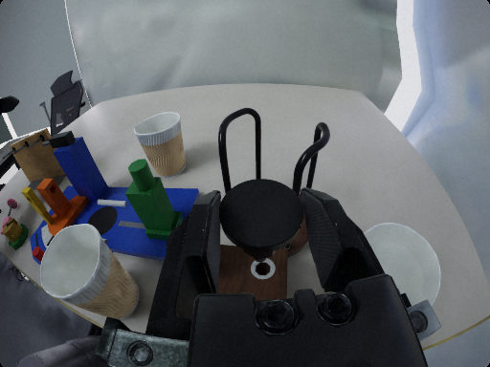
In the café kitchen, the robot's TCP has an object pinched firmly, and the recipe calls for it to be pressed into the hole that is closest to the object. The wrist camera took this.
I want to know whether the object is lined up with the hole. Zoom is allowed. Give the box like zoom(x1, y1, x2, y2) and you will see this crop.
zoom(200, 200, 300, 300)
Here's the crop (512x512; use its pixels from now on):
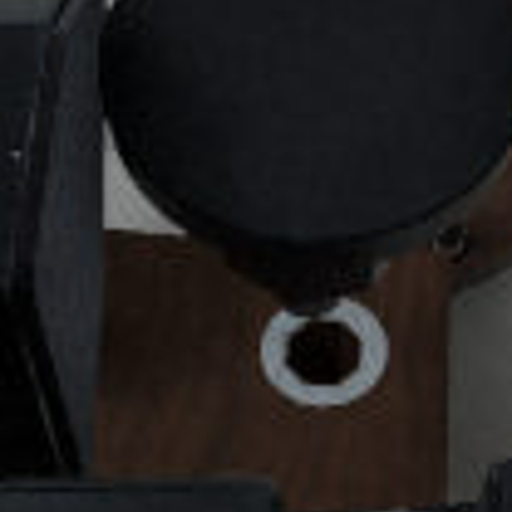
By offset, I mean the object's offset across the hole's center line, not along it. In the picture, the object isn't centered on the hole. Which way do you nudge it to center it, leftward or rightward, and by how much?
Rightward, 2.5 mm
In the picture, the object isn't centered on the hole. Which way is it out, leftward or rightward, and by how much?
Leftward, 2.5 mm
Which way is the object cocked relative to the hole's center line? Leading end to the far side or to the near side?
far side
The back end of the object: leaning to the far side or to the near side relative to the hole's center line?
near side
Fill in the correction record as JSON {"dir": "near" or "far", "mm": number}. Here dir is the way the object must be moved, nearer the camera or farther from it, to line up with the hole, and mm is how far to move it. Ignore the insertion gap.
{"dir": "far", "mm": 4.3}
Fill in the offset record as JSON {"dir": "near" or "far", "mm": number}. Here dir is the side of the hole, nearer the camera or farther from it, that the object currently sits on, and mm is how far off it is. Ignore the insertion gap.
{"dir": "near", "mm": 4.3}
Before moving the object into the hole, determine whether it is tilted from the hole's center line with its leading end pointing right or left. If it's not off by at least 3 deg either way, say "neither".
neither
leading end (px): (308, 295)
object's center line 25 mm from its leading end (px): (310, 212)
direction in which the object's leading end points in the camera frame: [0.05, 0.69, 0.72]
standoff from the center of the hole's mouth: 2.73 cm
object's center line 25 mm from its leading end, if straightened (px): (307, 198)
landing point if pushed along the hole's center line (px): (308, 373)
